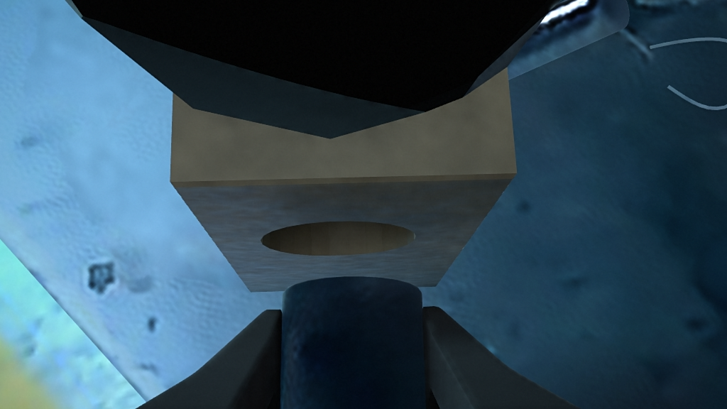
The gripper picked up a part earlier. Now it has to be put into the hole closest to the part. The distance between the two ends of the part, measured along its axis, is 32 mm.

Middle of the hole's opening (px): x=338, y=240
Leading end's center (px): x=352, y=292
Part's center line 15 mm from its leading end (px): x=352, y=380
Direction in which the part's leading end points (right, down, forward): [-0.01, -0.94, 0.33]
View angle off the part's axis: 77.1 deg
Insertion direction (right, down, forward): [-0.03, -0.96, 0.26]
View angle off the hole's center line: 77.2 deg
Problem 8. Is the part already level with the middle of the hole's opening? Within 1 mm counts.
No
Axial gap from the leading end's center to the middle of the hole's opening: 11 mm
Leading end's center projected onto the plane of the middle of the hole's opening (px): x=350, y=230
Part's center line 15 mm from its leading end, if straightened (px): x=354, y=381
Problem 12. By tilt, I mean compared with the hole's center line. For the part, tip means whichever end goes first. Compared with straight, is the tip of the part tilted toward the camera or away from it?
The tip is tilted 4.0° away from the camera.
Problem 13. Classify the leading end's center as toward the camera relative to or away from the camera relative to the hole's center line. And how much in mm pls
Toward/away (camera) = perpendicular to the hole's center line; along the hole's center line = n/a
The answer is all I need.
Toward, 8 mm
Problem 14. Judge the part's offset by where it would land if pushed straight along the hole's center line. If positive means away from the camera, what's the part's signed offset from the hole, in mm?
-8 mm
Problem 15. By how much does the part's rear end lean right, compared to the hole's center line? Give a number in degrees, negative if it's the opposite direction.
-1.4
